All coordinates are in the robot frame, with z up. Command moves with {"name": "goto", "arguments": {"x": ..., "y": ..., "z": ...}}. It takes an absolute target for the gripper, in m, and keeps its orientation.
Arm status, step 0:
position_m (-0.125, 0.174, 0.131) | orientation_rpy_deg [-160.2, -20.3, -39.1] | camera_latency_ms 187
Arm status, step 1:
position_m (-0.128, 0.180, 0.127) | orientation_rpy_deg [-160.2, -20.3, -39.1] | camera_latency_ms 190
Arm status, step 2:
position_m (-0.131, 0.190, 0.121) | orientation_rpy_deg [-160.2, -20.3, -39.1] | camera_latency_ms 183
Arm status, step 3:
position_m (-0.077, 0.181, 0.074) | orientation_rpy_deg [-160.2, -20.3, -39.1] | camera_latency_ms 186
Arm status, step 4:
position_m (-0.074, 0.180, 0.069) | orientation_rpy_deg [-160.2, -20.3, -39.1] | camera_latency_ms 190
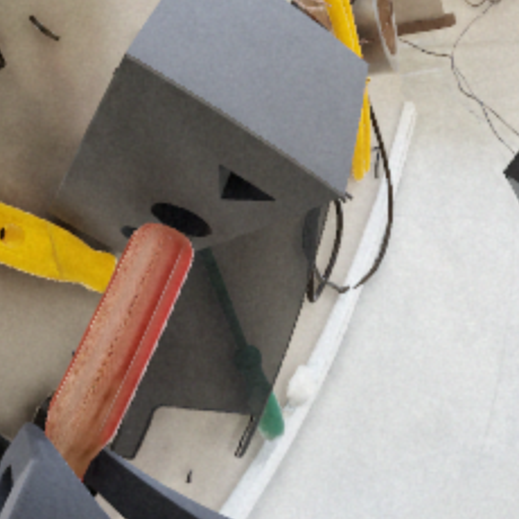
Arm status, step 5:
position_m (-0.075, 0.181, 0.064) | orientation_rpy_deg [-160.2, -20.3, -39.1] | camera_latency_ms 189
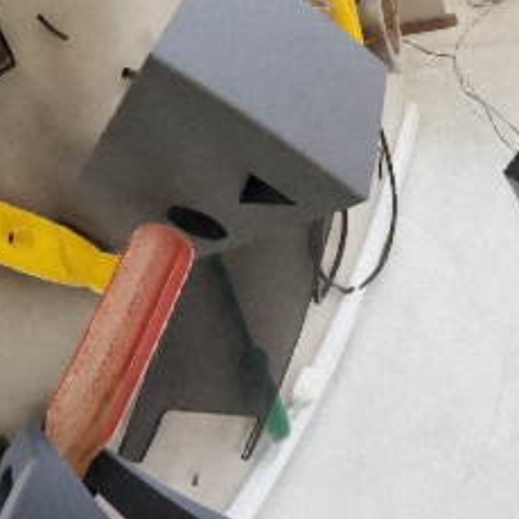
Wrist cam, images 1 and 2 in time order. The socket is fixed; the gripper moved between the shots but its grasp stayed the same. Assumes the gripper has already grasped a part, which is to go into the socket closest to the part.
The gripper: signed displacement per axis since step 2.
(0.056, -0.009, -0.057)

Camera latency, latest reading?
189 ms

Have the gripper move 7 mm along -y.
{"name": "goto", "arguments": {"x": -0.075, "y": 0.174, "z": 0.064}}
